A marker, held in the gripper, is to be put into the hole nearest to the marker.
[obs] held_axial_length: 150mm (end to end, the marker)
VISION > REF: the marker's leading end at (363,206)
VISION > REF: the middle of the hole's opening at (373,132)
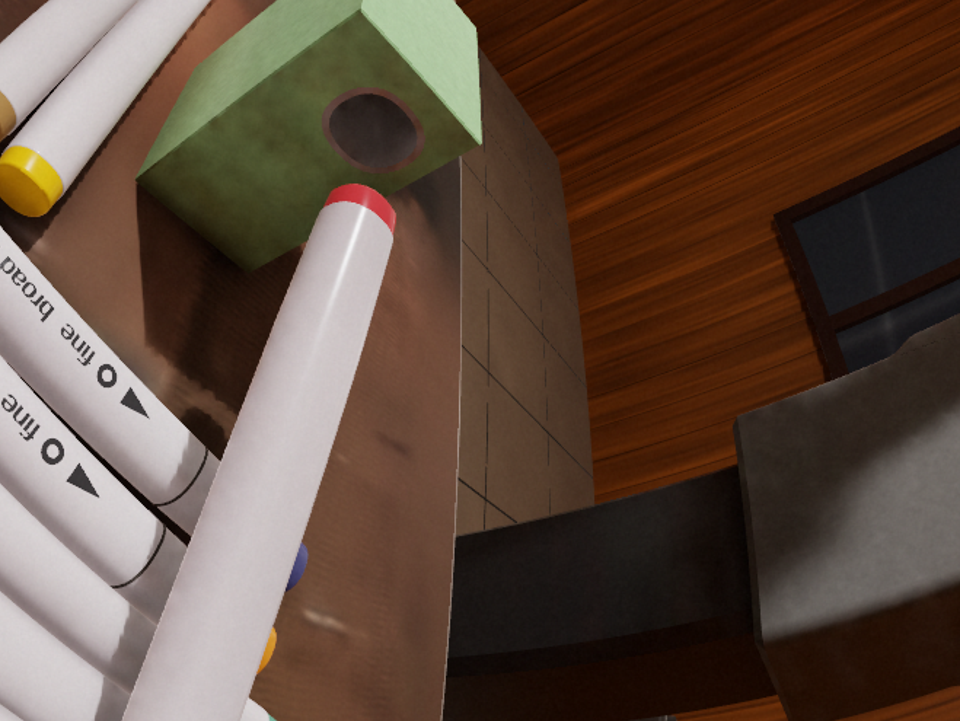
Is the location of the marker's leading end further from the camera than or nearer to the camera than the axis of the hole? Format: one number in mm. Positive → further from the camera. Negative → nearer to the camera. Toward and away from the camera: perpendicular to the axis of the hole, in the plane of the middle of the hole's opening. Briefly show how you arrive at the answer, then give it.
Leading end at (363,206), hole at (373,132)
Gap along the axis ≈ 18.4 mm
Pushed straight in, it lands at (372,149)
Its miss has a component of 17.6 px further from the camera
Scale that way ≈ 3.71 px/mm
Offset = 17.6 / 3.71 = 4.7 mm
=> 4.7
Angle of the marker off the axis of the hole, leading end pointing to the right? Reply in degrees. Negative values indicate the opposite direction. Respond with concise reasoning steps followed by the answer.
Leading end at (363,206)
50 mm back along its center line: (283,438)
If it were straight, that would be at (326,427)
The difference has a component of 41.4 px to the left
At about 6.39 px/mm, that's 41.4 / 6.39 = 6.5 mm
Its back end leans asin(6.5 / 50) = 7° that way, so its leading end points to the right
=> 7
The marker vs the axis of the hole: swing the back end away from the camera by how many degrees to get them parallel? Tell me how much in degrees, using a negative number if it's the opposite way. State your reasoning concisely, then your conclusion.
If it were straight, the marker would be seen about 42° from end-on
It's seen about 52° from end-on
Its back end leans 52 - 42 = 10° further from the camera, so its leading end points nearer to the camera
=> -10
